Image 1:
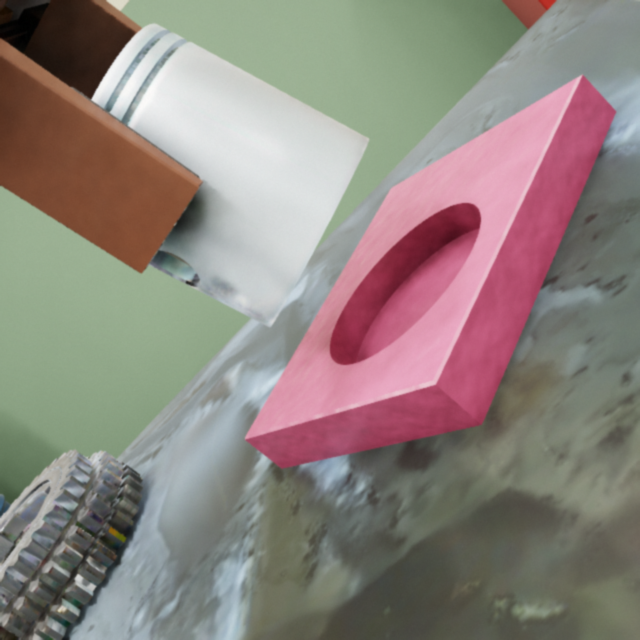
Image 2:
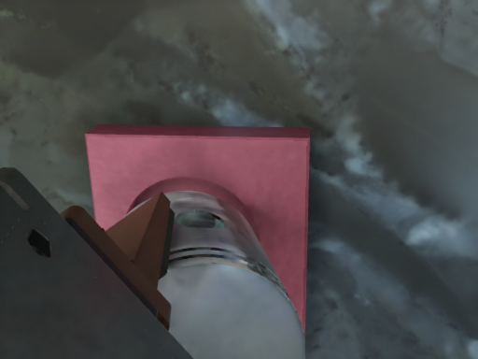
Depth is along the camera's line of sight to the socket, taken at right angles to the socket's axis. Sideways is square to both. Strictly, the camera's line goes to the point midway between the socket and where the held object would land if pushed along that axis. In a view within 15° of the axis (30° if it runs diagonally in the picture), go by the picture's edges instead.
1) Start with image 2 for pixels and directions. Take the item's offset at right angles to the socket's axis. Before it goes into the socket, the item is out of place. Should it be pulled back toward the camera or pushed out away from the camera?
Pushed out
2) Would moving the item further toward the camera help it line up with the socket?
No
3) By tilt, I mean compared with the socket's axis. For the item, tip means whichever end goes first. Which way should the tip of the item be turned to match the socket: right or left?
Right
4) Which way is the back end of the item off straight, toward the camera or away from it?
Toward the camera, by 11.7°.
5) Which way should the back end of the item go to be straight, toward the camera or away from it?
Away from the camera, by 11.7°.
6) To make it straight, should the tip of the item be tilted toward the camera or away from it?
The tip should be tilted 11.7° toward the camera.
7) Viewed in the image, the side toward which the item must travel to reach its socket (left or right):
Left
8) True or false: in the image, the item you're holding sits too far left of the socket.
False
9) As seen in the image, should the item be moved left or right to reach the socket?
Left
